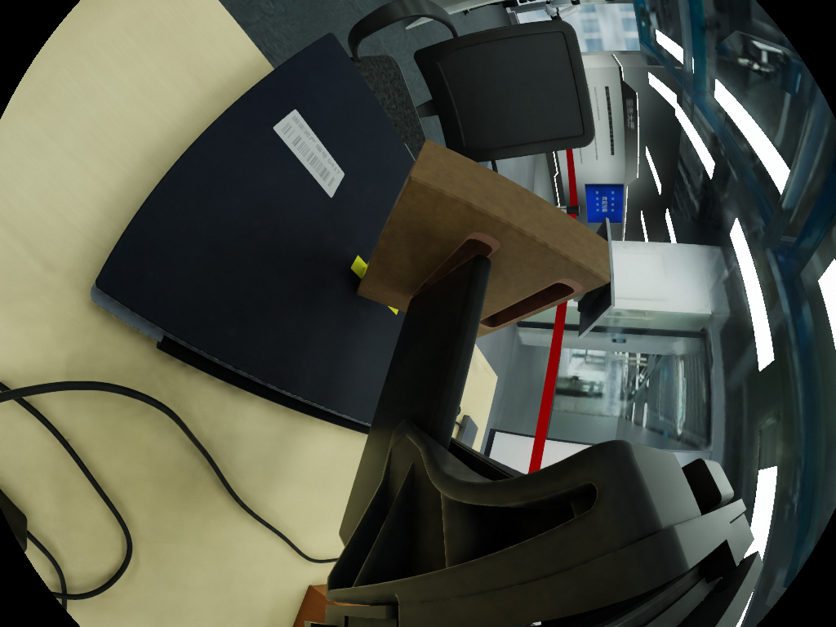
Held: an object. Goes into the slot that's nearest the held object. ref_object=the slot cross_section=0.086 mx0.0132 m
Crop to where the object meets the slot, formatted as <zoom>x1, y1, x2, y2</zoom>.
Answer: <zoom>310, 190, 560, 440</zoom>
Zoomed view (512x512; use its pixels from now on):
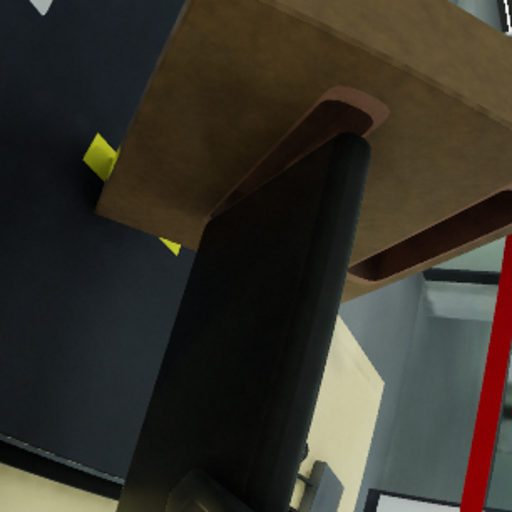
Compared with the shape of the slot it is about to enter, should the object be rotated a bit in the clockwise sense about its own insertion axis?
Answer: No
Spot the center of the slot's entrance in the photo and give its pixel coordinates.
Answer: (277, 178)
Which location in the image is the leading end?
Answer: (276, 185)
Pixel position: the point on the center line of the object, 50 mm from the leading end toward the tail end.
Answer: (227, 359)
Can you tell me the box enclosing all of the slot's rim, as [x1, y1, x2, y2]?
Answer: [210, 103, 373, 227]
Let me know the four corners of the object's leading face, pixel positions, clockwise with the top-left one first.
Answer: (207, 218), (346, 122), (375, 138), (229, 228)
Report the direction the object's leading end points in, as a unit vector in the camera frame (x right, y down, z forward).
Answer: [0.27, -0.90, 0.35]
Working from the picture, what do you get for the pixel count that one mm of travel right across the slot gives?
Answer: 3.7
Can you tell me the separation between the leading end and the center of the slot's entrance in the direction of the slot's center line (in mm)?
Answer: 0.6 mm
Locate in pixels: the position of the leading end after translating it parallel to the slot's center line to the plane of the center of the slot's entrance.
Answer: (277, 183)
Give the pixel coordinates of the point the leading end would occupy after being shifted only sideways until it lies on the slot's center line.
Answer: (276, 180)
